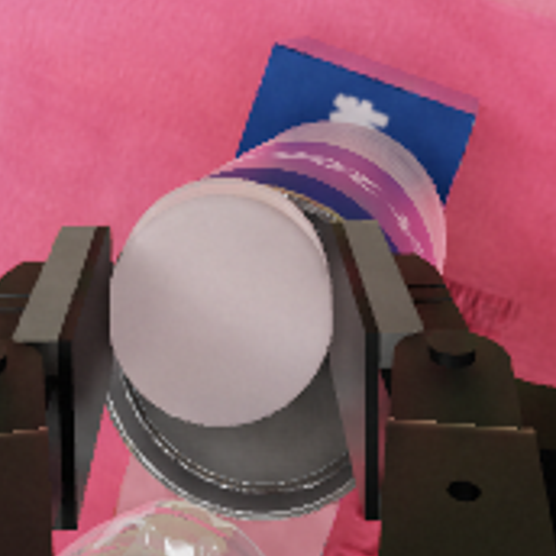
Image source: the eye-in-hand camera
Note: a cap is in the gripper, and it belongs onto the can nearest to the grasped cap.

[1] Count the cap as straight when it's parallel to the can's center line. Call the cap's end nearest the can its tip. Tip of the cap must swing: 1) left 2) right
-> 2

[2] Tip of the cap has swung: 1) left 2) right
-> 1

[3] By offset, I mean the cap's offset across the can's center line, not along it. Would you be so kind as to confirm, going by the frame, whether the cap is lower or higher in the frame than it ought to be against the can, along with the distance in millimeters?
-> Higher, 11 mm

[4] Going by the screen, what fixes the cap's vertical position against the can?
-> Bring it lower

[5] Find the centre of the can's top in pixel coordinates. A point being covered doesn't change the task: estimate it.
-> (250, 347)

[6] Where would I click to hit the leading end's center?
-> (223, 283)

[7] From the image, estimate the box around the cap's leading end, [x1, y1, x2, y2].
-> [118, 177, 328, 391]

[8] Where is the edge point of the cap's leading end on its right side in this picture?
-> (328, 283)

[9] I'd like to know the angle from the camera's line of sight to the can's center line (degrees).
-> 21

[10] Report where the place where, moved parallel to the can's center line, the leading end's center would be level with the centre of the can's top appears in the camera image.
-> (233, 273)

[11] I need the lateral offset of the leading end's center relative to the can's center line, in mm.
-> 12

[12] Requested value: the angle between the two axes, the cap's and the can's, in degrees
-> 13
